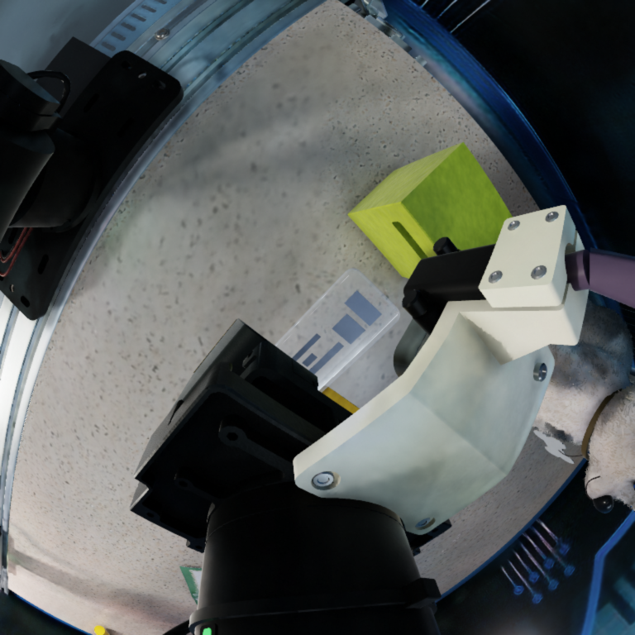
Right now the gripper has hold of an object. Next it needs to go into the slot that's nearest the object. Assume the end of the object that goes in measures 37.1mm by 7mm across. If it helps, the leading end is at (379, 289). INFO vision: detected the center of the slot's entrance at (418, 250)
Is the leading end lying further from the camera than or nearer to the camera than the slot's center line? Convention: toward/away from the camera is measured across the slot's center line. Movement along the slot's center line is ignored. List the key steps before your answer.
Leading end at (379, 289), slot at (418, 250)
Gap along the axis ≈ 30.6 mm
Pushed straight in, it lands at (420, 247)
Its miss has a component of 3.6 px nearer to the camera
Scale that way ≈ 0.62 px/mm
Offset = 3.6 / 0.62 = 5.8 mm
Answer: Nearer
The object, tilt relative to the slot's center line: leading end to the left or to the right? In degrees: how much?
0°
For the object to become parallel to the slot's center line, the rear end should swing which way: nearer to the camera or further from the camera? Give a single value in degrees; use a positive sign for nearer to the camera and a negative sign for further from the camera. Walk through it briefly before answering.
If it were straight, the object would be seen about 81° from end-on
It's seen about 92° from end-on
Its rear end leans 92 - 81 = 11° further from the camera, so its leading end points nearer to the camera
Answer: 11
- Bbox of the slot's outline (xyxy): [390, 221, 444, 279]
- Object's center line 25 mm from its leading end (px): (344, 325)
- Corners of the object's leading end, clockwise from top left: (354, 265), (398, 308), (403, 313), (357, 268)
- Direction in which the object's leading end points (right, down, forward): [0.68, -0.70, -0.23]
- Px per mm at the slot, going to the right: 1.9
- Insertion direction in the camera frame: [0.70, -0.71, -0.05]
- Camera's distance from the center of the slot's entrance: 16.9 cm
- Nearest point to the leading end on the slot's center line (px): (379, 291)
